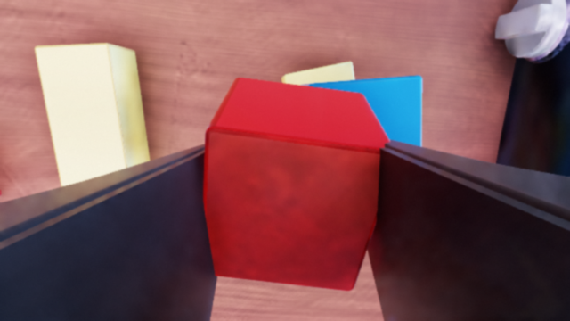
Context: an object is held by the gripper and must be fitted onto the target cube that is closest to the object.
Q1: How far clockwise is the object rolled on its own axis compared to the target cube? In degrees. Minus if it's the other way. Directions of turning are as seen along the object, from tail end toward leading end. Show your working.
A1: Across its leading end, its midline runs from (230, 137) to (351, 152)
Matched to the target cube, that would run from (231, 148) to (352, 141)
So it's rolled about 12° clockwise
Final answer: 12
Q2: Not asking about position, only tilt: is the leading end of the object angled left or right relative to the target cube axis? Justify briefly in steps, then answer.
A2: Leading end at (291, 145)
20 mm back along its center line: (292, 189)
If it were straight, that would be at (298, 162)
The difference has a component of 5.6 px left
At about 5.31 px/mm, that's 5.6 / 5.31 = 1.1 mm
Its tail end leans asin(1.1 / 20) = 3° that way, so its leading end points right
Final answer: Right
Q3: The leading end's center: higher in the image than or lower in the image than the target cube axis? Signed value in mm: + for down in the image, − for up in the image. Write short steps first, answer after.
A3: Leading end at (291, 145), target cube at (367, 136)
Gap along the axis ≈ 5.1 mm
Pushed straight on, it lands at (290, 142)
Its miss has a component of 5.2 px down in the image
Scale that way ≈ 3.88 px/mm
Offset = 5.2 / 3.88 = 1.3 mm
Final answer: 1.3
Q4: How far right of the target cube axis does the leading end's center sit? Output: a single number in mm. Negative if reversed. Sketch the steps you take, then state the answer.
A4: Leading end at (291, 145), target cube at (367, 136)
Gap along the axis ≈ 5.1 mm
Pushed straight on, it lands at (290, 142)
Its miss has a component of 77.3 px left
Scale that way ≈ 3.88 px/mm
Offset = 77.3 / 3.88 = 19.9 mm
Final answer: -19.9
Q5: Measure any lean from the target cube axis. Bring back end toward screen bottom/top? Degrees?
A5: Toward screen top, 16°
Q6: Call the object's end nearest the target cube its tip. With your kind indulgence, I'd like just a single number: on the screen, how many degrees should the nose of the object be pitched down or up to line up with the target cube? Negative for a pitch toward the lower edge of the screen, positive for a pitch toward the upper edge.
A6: -16°
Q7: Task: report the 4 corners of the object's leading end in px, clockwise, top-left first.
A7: (234, 74), (365, 93), (338, 203), (226, 189)
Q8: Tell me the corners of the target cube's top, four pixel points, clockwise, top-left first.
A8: (307, 83), (424, 74), (423, 185), (314, 195)
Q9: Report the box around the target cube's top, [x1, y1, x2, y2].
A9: [307, 74, 424, 195]
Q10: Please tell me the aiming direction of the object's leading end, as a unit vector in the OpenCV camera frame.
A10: [0.01, -0.46, 0.89]
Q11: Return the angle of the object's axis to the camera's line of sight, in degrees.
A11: 25°
